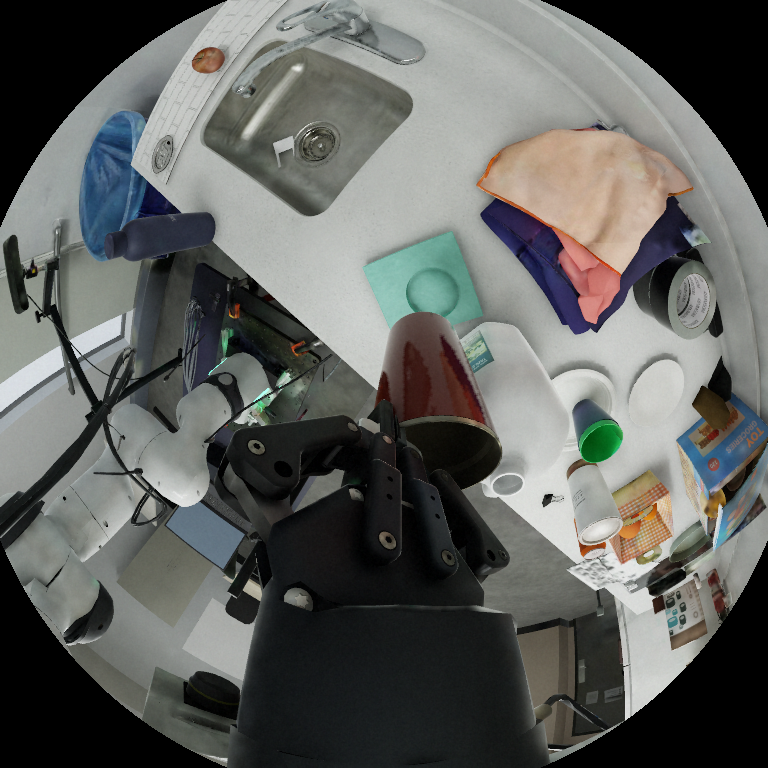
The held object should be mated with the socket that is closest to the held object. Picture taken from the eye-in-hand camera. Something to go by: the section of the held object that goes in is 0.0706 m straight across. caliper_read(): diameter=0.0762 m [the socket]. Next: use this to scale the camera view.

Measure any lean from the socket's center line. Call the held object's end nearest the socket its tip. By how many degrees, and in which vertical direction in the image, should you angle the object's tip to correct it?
12.5° down

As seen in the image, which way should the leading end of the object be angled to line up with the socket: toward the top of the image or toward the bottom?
bottom

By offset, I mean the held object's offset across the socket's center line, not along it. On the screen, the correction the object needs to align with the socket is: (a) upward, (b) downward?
(a) upward

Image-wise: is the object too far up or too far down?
Too far down

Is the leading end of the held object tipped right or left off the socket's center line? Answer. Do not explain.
Left

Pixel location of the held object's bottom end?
(422, 341)

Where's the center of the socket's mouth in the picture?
(432, 293)

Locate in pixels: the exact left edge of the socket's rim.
(406, 292)

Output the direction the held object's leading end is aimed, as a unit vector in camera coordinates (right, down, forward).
[0.05, -0.66, 0.75]

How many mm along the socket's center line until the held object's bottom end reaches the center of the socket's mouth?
Unclear from nearly end-on: probably 125 to 167 mm. A look from the side would settle it.

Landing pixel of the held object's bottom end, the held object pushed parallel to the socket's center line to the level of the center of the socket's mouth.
(433, 308)
